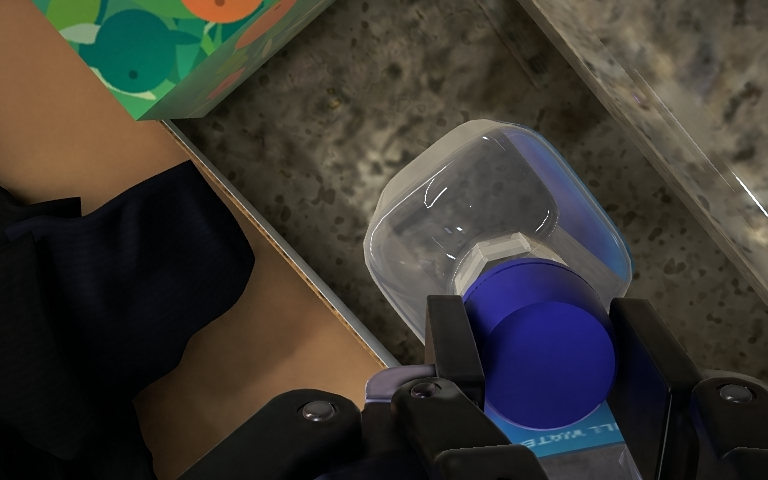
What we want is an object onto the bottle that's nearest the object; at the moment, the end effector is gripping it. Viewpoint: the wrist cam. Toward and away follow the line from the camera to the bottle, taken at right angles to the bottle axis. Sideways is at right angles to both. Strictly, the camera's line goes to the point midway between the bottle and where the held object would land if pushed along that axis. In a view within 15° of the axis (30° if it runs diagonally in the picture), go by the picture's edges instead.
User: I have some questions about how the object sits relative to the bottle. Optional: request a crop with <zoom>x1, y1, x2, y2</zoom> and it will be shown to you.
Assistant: <zoom>380, 200, 660, 480</zoom>
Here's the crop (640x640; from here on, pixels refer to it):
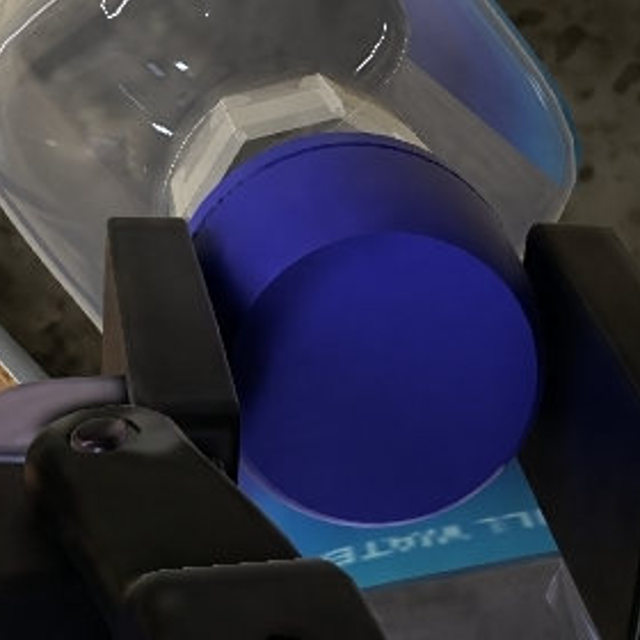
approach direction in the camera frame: [0.04, -0.16, 0.99]
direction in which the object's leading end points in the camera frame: [0.00, -0.22, 0.98]
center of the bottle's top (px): (319, 240)
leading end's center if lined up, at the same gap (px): (324, 248)
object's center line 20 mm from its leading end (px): (379, 373)
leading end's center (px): (338, 295)
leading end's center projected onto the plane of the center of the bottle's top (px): (333, 286)
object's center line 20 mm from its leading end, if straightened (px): (370, 360)
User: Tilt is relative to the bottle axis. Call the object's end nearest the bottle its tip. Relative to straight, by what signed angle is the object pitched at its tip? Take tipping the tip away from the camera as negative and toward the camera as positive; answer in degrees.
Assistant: +4°
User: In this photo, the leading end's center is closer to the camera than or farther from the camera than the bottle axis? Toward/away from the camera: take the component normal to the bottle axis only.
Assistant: farther
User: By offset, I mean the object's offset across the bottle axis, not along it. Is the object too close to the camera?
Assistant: No.
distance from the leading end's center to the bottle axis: 4.6 mm
